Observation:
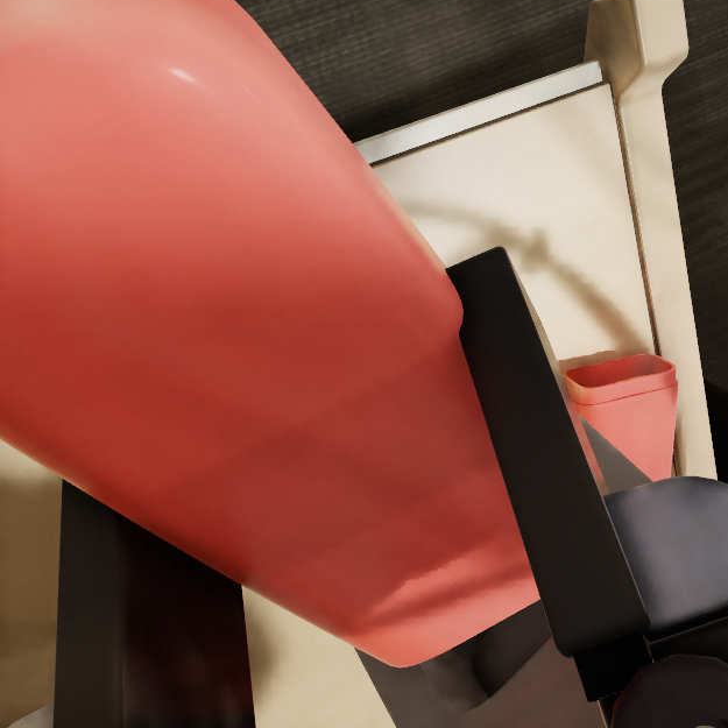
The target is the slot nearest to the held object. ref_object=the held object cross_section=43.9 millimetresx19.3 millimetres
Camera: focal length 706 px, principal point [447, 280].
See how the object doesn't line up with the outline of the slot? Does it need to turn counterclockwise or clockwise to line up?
counterclockwise
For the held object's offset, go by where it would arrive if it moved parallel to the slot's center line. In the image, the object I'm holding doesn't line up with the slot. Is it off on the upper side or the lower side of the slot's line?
lower
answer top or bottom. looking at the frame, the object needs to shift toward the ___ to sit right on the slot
top
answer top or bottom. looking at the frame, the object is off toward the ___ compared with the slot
bottom
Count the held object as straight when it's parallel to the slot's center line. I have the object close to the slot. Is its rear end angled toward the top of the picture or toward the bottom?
Top
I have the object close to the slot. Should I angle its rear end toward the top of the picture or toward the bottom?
Bottom
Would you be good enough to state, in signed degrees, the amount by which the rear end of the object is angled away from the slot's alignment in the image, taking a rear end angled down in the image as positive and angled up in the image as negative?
-2°
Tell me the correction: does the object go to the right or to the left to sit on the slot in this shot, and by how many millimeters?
To the left, 4 millimeters
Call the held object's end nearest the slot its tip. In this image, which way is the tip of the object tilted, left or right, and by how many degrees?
Left, 4 degrees
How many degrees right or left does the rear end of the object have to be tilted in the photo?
4° left.
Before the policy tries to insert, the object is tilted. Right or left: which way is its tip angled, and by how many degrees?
Left, 4 degrees
